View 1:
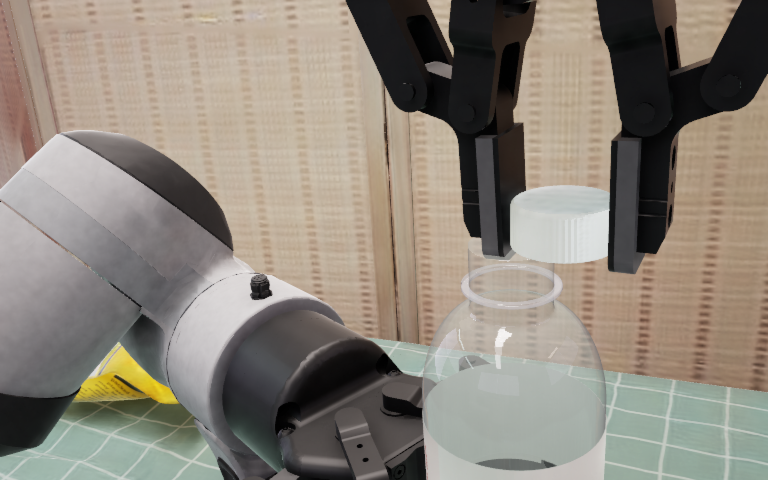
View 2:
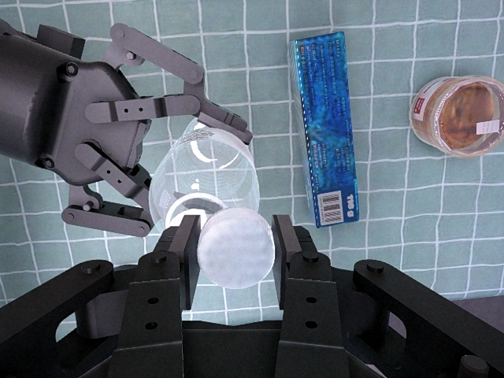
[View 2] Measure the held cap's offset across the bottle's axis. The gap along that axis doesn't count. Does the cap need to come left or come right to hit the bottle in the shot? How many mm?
Left, 16.2 mm
